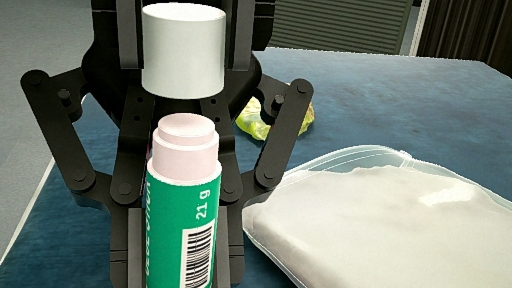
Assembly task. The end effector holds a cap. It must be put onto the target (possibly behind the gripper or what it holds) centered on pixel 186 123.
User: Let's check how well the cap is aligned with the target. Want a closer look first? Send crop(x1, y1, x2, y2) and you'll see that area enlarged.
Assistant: crop(110, 0, 310, 200)
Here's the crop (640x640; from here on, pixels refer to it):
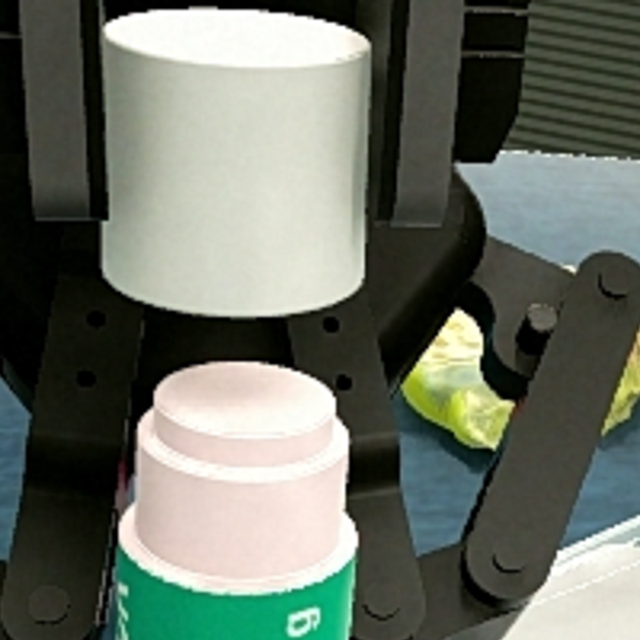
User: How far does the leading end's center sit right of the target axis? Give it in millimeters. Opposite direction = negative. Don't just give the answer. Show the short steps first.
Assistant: Leading end at (234, 271), target at (246, 395)
Gap along the axis ≈ 13.2 mm
Pushed straight on, it lands at (230, 390)
Its miss has a component of 16.0 px left
Scale that way ≈ 9.59 px/mm
Offset = 16.0 / 9.59 = 1.7 mm
=> -1.7
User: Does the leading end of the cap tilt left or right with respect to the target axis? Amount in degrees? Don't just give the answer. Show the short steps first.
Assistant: Leading end at (234, 271)
20 mm back along its center line: (237, 74)
If it were straight, that would be at (241, 75)
The difference has a component of 4.4 px left
At about 10.51 px/mm, that's 4.4 / 10.51 = 0.4 mm
Its rear end leans asin(0.4 / 20) = 1° that way, so its leading end points right
=> 1° right
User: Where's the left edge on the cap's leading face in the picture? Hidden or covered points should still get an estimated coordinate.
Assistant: (102, 266)
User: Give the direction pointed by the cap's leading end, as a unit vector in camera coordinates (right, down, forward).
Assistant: [-0.08, 0.90, 0.44]
